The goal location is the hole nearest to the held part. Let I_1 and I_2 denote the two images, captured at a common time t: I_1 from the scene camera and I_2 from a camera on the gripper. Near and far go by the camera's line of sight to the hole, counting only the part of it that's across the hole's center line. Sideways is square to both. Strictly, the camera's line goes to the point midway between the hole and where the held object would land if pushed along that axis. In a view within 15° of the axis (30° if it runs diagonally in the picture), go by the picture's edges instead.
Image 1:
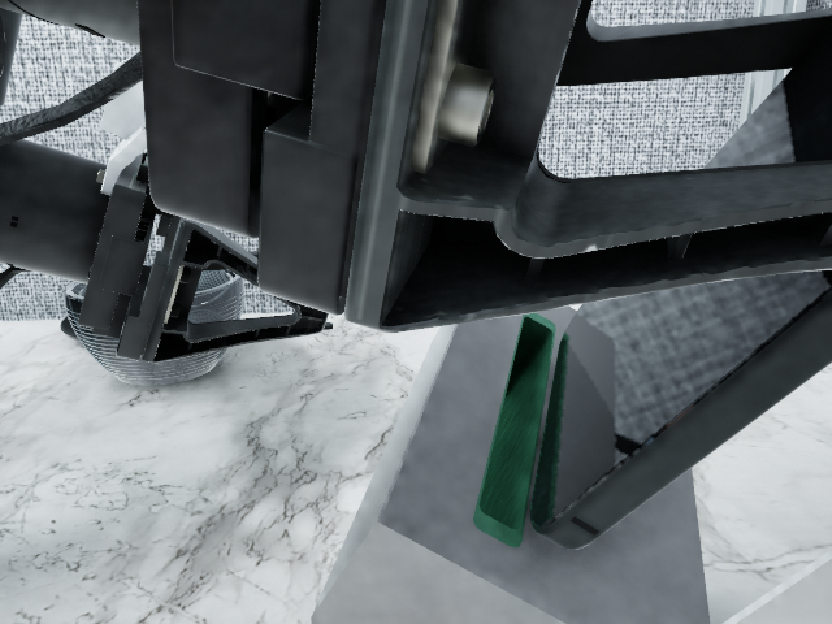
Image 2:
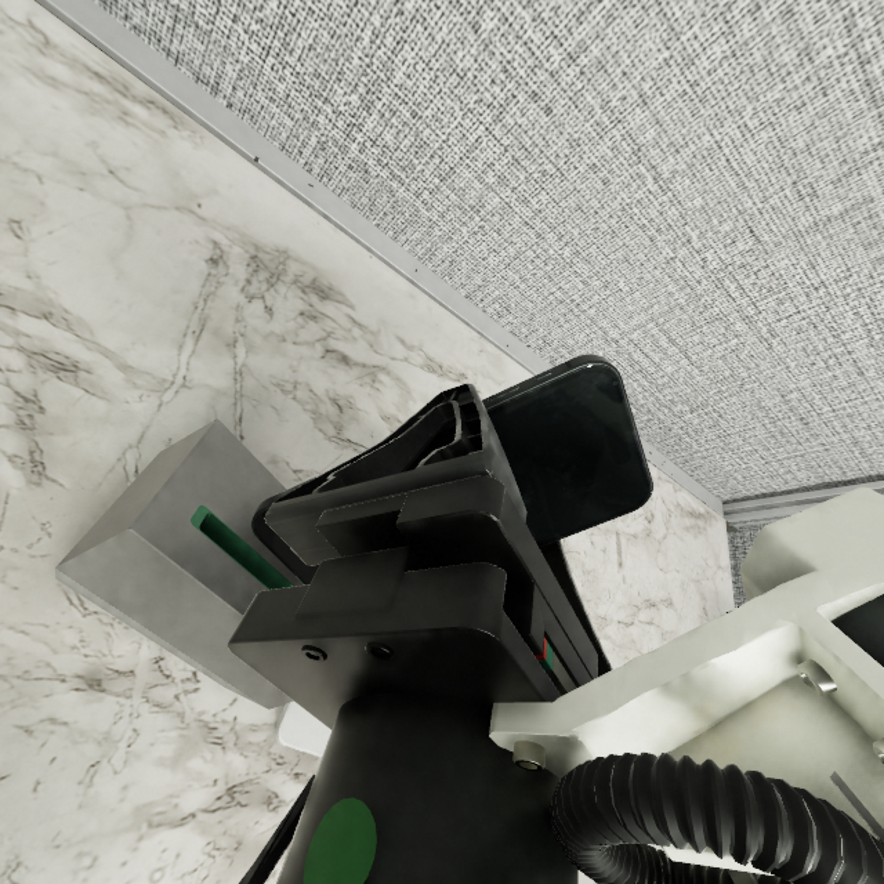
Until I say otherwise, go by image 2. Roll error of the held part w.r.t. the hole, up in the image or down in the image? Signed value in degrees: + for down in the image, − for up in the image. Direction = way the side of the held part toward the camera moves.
1

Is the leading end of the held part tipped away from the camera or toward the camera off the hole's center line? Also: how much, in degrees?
toward, 5 degrees

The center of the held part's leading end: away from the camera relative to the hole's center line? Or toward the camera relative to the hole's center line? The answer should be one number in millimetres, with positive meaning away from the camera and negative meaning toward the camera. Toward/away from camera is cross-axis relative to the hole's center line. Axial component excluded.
10.4

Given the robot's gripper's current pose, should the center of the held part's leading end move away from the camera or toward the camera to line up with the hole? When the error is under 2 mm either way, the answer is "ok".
toward
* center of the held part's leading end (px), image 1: [558, 427]
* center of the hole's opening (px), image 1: [523, 403]
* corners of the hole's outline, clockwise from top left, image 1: [524, 315], [554, 331], [520, 533], [477, 510]
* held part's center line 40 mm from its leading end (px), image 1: [684, 305]
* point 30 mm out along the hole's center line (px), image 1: [595, 309]
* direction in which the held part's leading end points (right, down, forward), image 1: [-0.45, 0.66, 0.61]
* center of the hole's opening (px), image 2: [270, 577]
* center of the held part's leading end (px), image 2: [296, 571]
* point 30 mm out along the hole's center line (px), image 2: [330, 551]
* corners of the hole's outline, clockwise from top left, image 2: [208, 510], [327, 616], [323, 634], [197, 528]
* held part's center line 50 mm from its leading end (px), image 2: [400, 527]
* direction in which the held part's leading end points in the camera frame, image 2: [-0.90, 0.41, 0.18]
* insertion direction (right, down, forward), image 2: [-0.87, 0.42, 0.27]
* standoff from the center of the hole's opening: 4.6 mm
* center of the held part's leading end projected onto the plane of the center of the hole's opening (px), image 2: [287, 574]
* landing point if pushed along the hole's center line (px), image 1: [547, 440]
